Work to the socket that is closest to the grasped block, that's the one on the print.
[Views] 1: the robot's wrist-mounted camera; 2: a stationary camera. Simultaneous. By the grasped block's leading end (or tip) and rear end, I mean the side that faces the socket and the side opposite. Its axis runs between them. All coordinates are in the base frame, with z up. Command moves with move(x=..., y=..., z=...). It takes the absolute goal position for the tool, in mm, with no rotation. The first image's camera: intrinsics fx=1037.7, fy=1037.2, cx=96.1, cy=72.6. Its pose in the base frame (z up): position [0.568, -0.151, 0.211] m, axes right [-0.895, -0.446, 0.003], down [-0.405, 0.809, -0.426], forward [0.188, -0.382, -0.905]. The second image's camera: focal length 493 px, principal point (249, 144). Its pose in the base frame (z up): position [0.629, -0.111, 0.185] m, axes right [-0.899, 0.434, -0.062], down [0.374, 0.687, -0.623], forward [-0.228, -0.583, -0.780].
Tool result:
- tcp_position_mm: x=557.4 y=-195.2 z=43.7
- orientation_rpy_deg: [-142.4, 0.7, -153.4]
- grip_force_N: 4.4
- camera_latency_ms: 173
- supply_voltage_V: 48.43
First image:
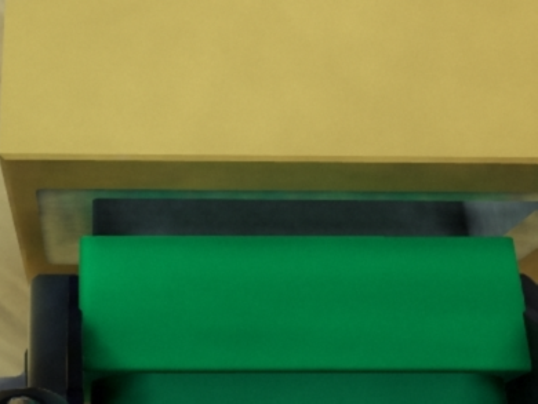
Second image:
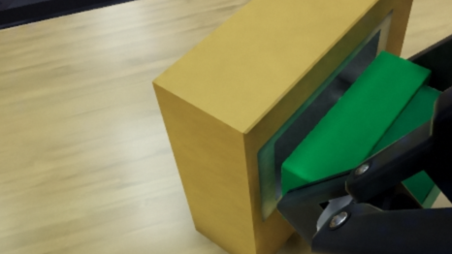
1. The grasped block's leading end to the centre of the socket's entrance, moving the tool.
move(x=556.8, y=-199.5, z=49.2)
